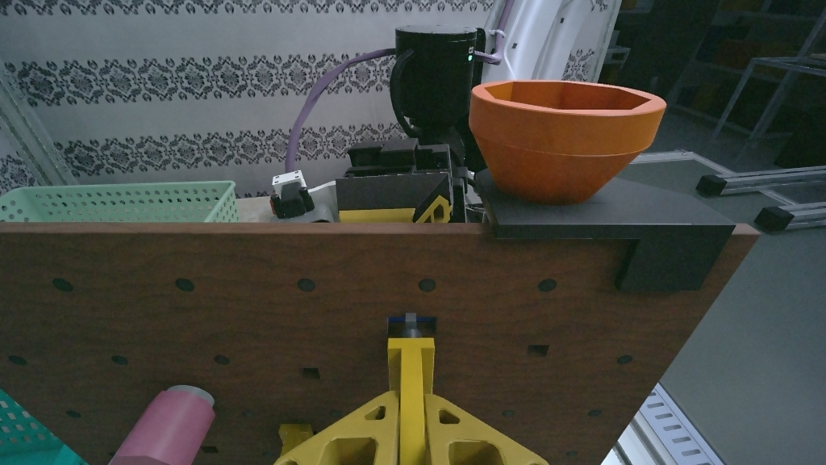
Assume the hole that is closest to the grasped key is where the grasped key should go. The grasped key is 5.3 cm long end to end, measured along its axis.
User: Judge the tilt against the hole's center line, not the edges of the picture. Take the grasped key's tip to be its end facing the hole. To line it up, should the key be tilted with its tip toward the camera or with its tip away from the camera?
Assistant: Tilt it 3° with its tip toward the camera.
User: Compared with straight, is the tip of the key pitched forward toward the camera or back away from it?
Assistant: The tip is pitched back away from the camera.
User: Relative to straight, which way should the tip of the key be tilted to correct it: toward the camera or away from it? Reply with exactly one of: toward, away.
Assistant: toward
